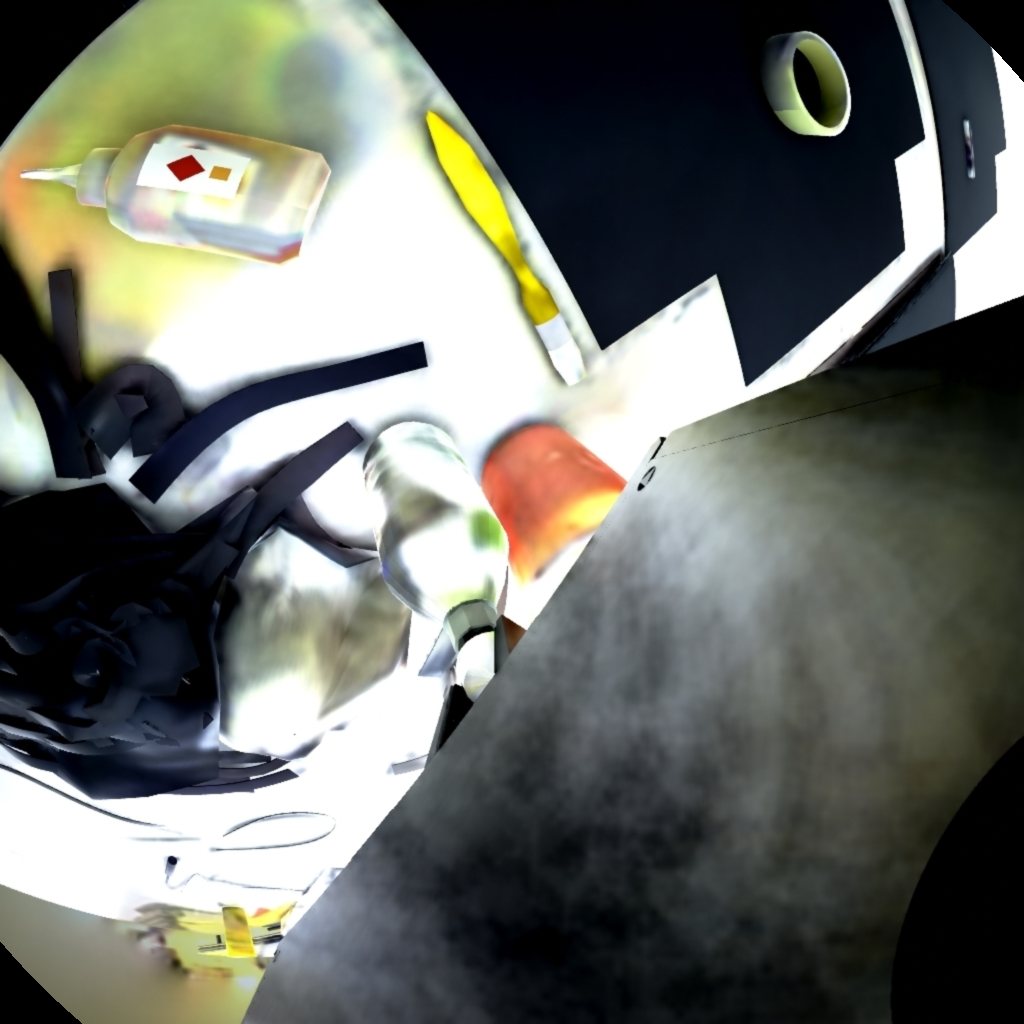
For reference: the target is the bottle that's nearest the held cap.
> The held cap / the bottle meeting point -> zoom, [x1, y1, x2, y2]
[410, 590, 530, 710]
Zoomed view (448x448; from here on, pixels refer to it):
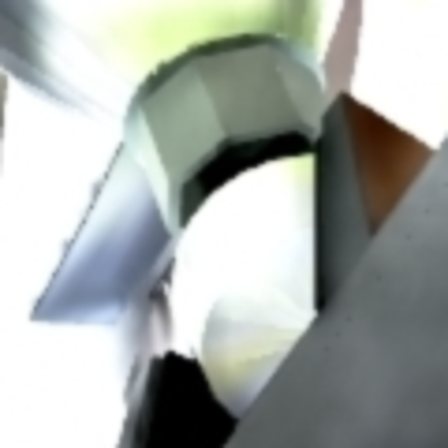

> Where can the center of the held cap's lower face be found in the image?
(293, 257)

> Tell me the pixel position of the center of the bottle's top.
(260, 190)

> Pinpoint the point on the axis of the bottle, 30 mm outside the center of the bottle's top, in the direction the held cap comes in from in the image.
(350, 396)

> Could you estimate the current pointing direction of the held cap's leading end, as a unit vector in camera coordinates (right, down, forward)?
[-0.29, -0.22, 0.93]

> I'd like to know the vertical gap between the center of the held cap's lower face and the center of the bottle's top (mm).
11 mm

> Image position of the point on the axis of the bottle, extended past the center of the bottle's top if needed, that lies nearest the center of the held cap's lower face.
(290, 260)

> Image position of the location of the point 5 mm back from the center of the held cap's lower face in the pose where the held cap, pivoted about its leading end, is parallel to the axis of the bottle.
(308, 291)

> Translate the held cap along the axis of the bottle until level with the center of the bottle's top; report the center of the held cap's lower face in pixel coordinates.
(263, 187)

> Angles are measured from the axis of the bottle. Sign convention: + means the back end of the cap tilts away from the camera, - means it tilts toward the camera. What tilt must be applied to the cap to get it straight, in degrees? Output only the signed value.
+22

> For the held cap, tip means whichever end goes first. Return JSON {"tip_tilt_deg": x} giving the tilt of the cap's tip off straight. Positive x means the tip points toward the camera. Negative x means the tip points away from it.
{"tip_tilt_deg": -22}
